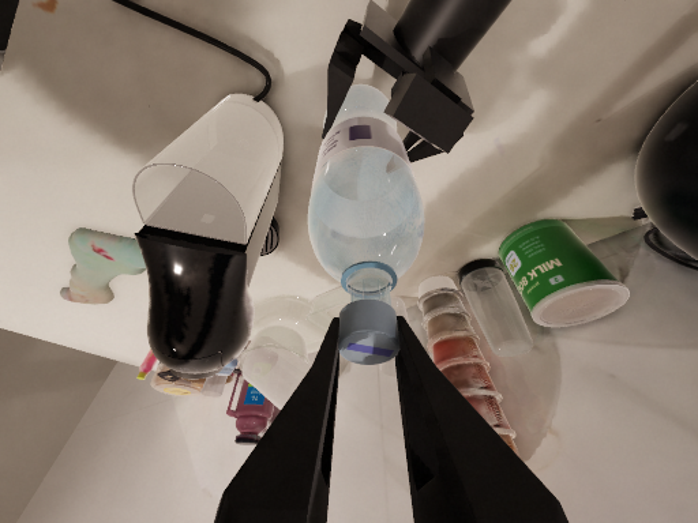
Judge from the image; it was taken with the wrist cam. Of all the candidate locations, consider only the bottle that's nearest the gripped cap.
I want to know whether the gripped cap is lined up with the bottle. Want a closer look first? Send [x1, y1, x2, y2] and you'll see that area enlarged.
[290, 240, 430, 380]
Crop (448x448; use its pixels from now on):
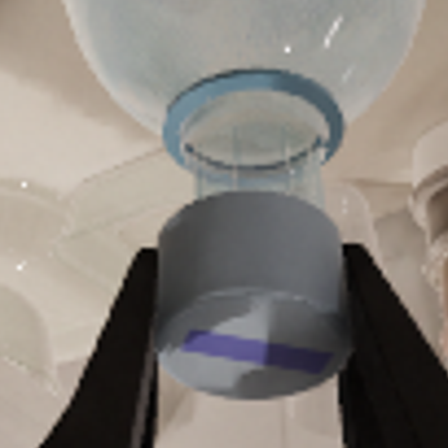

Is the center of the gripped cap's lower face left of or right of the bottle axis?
left

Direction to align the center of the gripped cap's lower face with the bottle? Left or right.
right

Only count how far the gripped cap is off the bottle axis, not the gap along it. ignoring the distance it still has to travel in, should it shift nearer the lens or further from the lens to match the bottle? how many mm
further from the lens, 5.6 mm

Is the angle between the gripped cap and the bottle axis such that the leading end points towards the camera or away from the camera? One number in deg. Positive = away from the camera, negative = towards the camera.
8

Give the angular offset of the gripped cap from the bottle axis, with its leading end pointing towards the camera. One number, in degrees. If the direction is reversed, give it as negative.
-8
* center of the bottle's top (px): (258, 224)
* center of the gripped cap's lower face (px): (248, 251)
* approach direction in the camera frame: [0.01, -0.73, 0.68]
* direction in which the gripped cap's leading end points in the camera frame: [0.02, -0.64, 0.77]
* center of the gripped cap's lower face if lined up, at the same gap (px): (261, 269)
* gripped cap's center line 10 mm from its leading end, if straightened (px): (251, 312)
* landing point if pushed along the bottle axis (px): (246, 206)
